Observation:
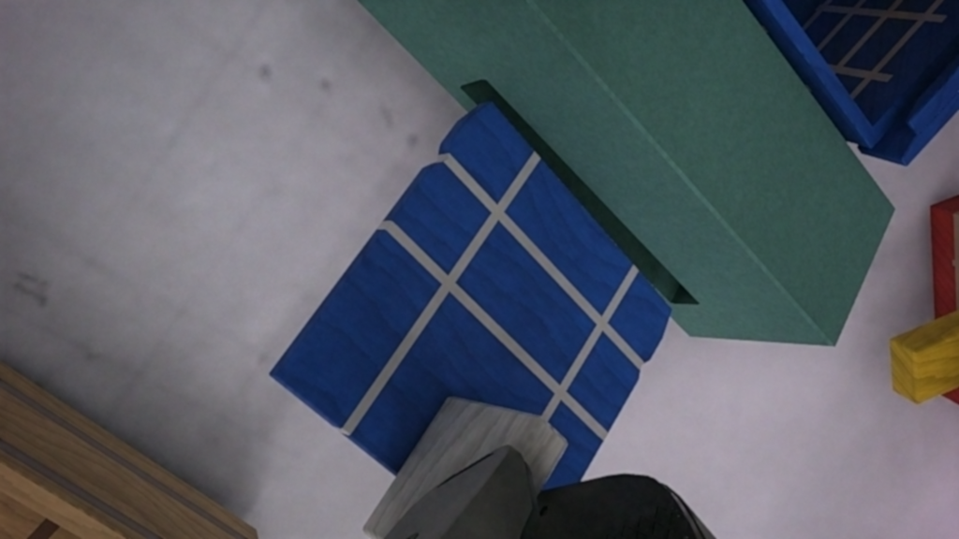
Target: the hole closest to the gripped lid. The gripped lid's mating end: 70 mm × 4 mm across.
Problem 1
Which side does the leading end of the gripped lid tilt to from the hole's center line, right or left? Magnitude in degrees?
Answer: Right, 2.4°

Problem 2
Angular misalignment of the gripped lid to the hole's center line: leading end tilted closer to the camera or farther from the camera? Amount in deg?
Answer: Farther, 0.8°

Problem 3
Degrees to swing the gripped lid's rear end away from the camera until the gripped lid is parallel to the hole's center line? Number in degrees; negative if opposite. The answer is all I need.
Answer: 0.8

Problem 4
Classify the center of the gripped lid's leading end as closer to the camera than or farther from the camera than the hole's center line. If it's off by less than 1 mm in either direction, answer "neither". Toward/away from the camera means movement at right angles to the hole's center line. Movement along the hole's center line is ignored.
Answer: Closer

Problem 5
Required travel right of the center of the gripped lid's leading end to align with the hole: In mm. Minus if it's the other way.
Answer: 0

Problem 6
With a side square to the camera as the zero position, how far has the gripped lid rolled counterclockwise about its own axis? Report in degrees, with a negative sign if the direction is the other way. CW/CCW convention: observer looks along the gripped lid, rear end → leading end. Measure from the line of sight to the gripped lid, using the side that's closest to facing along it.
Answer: -32.4

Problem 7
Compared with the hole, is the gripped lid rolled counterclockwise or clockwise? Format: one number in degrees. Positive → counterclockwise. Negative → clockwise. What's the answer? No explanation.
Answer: -1.1

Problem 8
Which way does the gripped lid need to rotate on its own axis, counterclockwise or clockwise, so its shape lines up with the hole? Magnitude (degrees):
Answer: Counterclockwise, 1.1°
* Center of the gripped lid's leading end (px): (583, 212)
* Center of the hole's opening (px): (587, 202)
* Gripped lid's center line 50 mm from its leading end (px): (457, 406)
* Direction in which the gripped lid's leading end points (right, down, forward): [0.53, -0.77, 0.36]
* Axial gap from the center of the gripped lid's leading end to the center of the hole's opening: 3 mm
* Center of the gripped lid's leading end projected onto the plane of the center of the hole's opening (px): (590, 200)
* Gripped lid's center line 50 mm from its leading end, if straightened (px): (466, 412)
